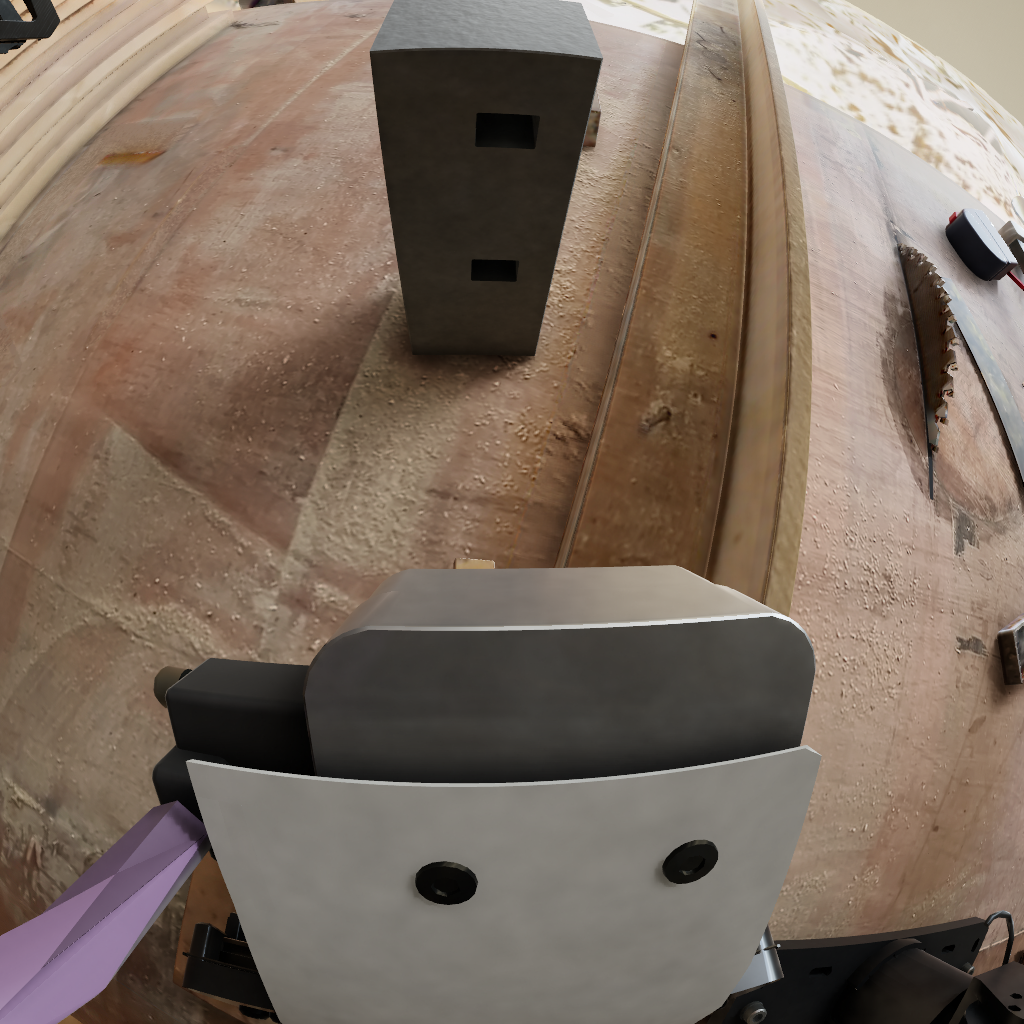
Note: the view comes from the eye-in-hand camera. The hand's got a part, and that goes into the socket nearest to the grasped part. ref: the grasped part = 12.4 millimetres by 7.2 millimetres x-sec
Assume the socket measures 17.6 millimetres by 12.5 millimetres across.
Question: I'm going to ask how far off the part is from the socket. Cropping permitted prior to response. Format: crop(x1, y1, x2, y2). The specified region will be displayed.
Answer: crop(160, 170, 630, 640)
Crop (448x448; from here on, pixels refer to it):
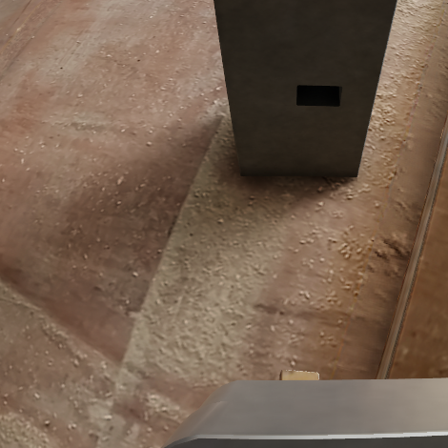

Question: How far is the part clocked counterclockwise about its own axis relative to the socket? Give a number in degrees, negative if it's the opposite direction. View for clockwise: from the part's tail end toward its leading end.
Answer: -6

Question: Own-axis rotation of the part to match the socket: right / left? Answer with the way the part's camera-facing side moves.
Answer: Left

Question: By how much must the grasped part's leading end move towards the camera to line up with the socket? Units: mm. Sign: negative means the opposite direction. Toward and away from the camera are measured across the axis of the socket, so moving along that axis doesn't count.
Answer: 11.0

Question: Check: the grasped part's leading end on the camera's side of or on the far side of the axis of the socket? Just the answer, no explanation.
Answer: Far side

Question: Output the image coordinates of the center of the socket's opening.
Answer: [318, 96]

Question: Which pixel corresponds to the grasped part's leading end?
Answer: [298, 371]

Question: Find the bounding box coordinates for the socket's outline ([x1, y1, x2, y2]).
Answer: [296, 85, 342, 106]

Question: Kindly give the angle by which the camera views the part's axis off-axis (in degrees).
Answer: 79 degrees

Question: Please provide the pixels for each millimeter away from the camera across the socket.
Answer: 1.6

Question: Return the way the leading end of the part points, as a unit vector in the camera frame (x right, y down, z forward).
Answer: [-0.02, -0.96, 0.28]

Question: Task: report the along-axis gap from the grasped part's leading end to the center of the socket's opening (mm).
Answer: 106.3 mm

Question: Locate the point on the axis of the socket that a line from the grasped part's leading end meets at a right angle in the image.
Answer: [321, 365]

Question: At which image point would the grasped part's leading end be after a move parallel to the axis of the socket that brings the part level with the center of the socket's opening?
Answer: [300, 113]

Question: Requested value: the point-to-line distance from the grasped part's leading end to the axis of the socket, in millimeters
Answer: 13.2 mm
